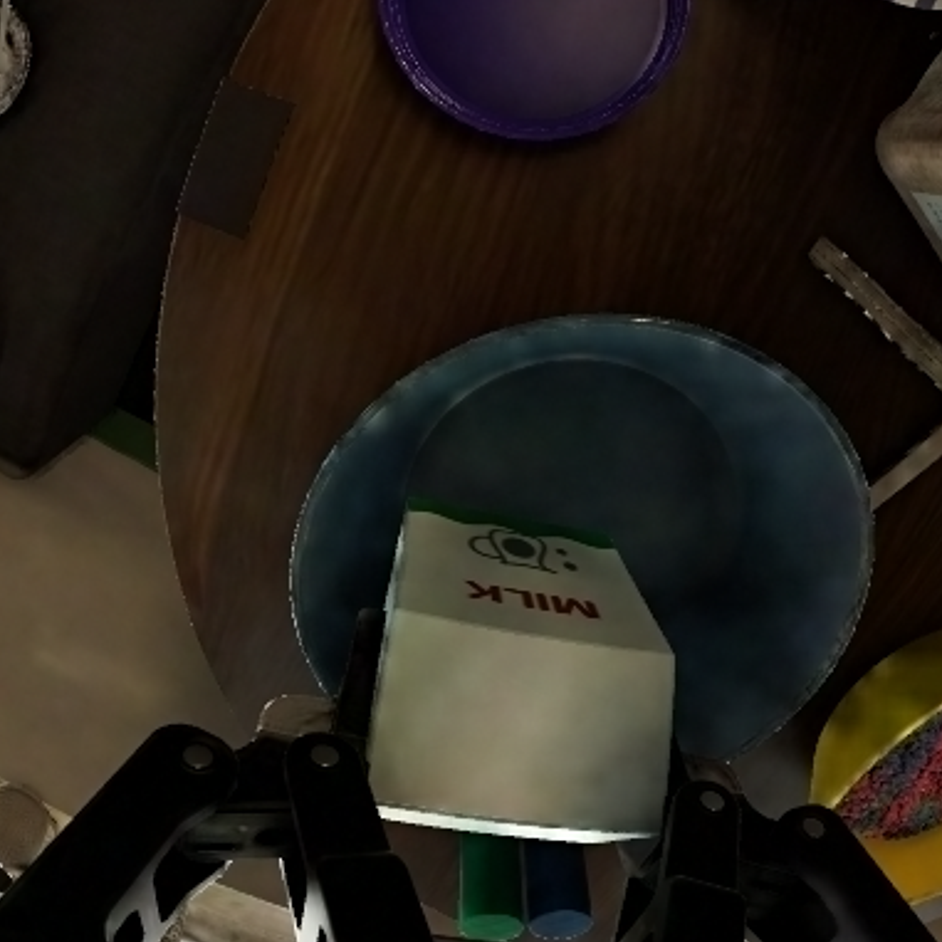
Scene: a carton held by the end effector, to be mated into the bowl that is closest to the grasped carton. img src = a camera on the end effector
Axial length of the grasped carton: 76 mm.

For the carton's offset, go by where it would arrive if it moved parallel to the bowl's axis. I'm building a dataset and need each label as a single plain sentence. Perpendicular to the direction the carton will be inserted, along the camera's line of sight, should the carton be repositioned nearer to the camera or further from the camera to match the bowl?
It should be repositioned further from the camera.

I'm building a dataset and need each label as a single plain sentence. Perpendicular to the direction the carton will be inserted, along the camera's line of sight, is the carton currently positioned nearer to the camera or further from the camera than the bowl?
It is positioned nearer to the camera.

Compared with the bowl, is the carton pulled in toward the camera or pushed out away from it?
Pulled in

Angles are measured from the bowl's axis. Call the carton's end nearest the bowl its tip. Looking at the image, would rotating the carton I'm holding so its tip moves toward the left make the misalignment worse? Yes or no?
Yes

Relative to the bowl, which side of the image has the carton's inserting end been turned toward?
Left

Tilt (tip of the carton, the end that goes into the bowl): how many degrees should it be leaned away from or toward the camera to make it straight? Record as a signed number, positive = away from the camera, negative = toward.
-6°

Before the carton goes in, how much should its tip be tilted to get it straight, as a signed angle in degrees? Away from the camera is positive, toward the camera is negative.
-6°

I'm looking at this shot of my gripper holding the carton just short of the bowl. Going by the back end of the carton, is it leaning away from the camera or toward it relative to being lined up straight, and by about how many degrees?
Toward the camera, 6°

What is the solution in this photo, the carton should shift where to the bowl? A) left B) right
B
